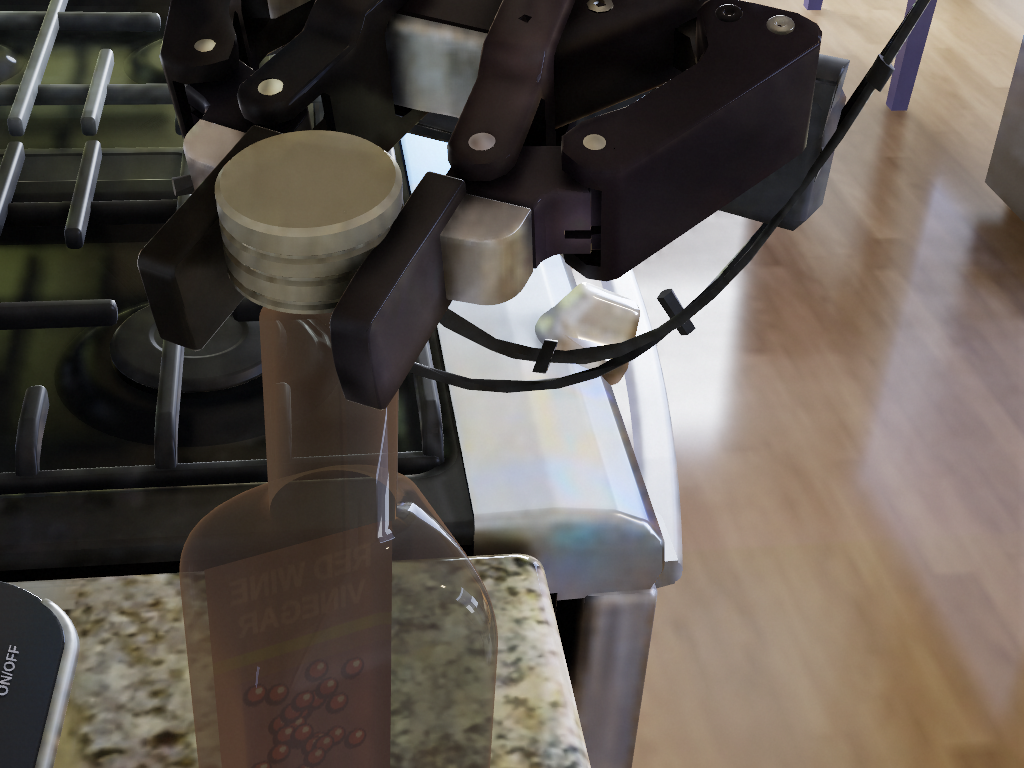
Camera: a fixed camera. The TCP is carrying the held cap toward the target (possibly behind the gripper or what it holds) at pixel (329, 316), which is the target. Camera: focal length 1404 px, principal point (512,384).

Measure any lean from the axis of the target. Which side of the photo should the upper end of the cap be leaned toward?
The right.
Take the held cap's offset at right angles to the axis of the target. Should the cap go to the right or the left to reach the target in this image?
The right
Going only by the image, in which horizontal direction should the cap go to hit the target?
Rightward
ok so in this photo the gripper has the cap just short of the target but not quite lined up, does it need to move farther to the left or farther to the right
farther to the right
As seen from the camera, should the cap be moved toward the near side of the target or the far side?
far
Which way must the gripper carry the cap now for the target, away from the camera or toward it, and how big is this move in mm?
Away from the camera, 1 mm.
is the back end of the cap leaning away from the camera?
no
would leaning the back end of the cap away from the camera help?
yes
